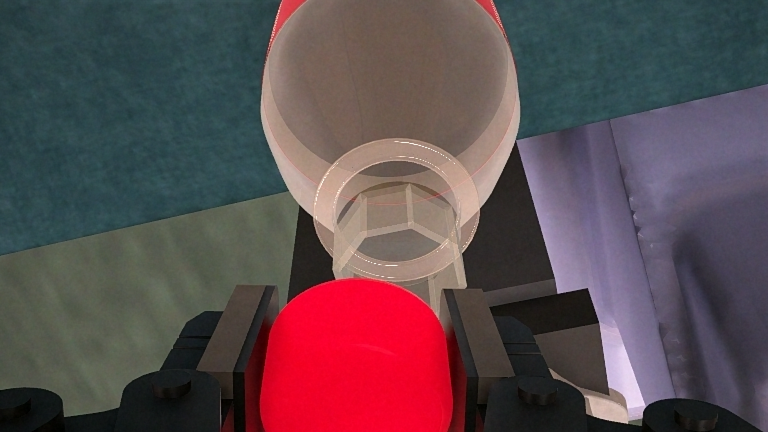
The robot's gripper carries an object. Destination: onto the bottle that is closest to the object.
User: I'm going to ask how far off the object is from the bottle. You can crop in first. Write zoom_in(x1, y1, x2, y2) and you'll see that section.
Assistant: zoom_in(160, 22, 570, 432)
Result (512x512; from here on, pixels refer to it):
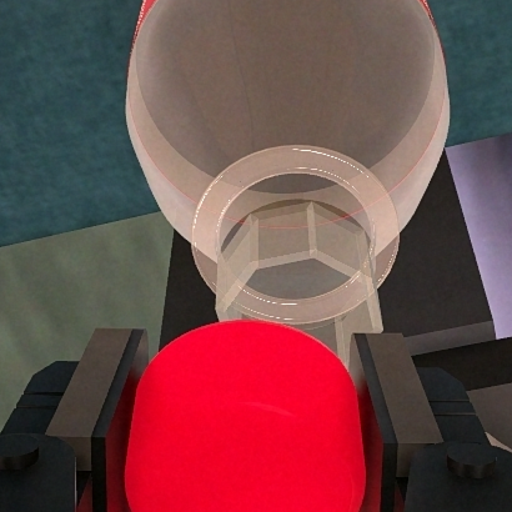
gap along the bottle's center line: 15 mm
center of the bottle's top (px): (299, 319)
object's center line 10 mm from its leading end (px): (245, 455)
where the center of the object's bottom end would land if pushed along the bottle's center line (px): (248, 335)
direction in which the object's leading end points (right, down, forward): [-0.01, -0.55, 0.84]
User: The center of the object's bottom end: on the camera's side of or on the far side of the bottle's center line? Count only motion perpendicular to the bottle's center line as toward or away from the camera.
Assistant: far side
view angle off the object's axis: 41°
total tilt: 1°
